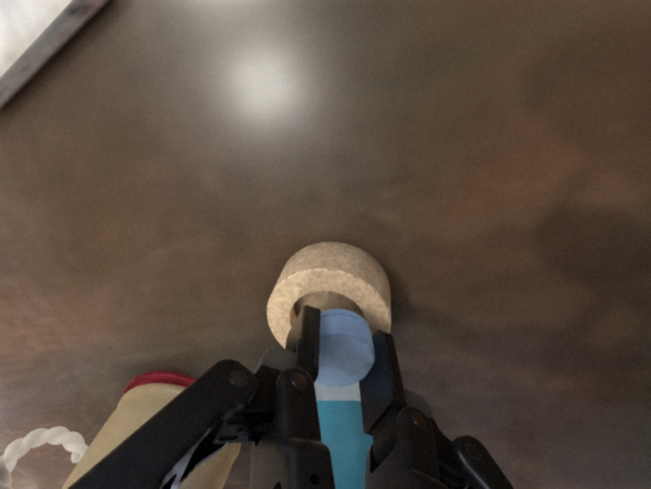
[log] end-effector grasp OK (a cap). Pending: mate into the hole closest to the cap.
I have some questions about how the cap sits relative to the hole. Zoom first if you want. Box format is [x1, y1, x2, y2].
[260, 240, 450, 430]
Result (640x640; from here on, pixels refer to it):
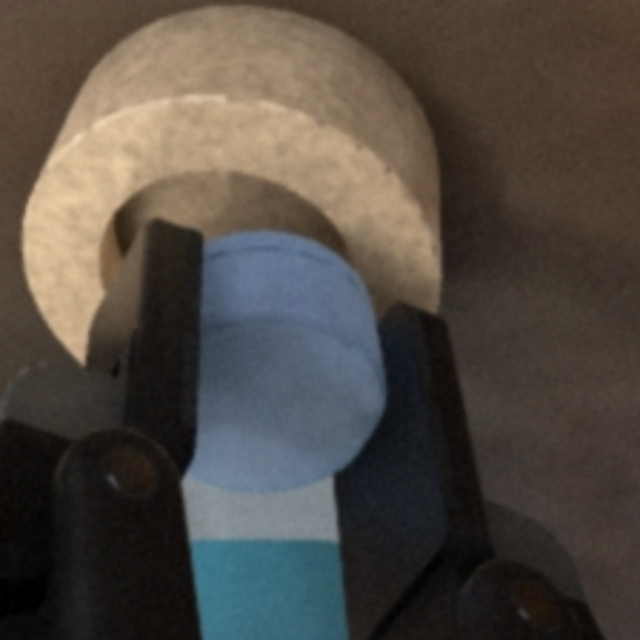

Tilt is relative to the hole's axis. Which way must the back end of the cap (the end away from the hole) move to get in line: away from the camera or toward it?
Away from the camera

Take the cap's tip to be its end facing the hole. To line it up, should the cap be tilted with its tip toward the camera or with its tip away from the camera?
Tilt it 4° with its tip toward the camera.

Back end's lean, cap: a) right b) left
a

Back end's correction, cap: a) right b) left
b

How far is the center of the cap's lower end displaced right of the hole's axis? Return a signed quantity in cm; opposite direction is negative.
0.5

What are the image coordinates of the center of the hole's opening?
(225, 277)

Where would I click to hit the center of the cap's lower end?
(257, 323)

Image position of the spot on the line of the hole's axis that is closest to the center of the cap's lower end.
(218, 312)

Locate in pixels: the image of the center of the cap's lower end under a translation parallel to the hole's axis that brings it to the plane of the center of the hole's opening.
(263, 288)
